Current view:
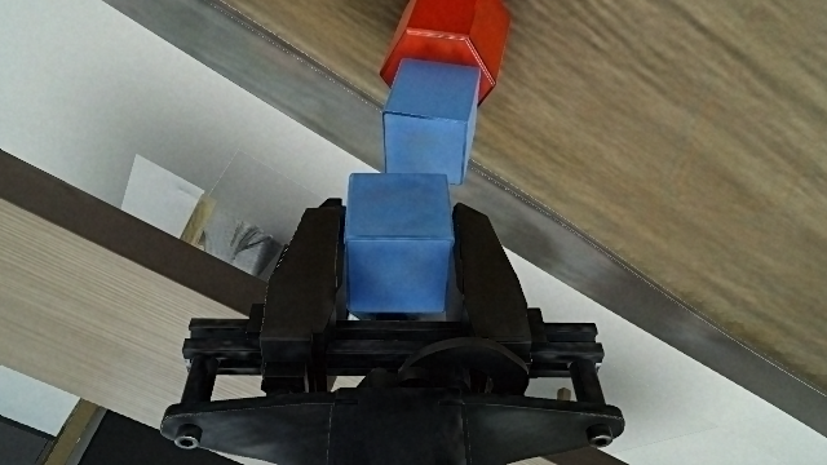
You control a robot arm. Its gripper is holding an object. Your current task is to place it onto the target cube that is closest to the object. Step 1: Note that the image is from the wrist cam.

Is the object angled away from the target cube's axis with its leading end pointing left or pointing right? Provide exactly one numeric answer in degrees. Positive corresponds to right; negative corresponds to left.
-11.2

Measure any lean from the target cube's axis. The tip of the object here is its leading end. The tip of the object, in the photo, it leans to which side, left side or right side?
left

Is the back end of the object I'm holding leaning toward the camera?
Yes.

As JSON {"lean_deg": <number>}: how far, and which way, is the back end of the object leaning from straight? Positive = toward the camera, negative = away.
{"lean_deg": 13.4}

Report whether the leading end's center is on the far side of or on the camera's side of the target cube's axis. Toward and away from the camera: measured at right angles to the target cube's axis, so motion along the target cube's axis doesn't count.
Far side

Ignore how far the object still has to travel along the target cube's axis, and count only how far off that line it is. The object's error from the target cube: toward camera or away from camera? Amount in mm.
Away from camera, 2.3 mm.

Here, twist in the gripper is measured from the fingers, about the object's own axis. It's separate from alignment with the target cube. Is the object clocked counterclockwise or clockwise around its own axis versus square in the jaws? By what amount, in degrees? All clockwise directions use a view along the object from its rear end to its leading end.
0.7° counterclockwise

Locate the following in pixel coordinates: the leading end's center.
(397, 211)

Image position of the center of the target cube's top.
(423, 150)

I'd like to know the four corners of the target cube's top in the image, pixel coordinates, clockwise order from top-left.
(380, 109), (468, 122), (463, 187), (384, 175)

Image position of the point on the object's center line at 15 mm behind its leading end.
(397, 243)

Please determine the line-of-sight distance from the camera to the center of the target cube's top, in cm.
21.9 cm

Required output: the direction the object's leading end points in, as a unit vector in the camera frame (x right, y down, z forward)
[-0.03, -0.65, 0.76]

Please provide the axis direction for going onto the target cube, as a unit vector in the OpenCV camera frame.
[0.21, -0.76, 0.61]

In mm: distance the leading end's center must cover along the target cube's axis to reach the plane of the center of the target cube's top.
26.6 mm

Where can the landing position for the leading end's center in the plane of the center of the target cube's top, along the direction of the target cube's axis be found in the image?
(415, 153)
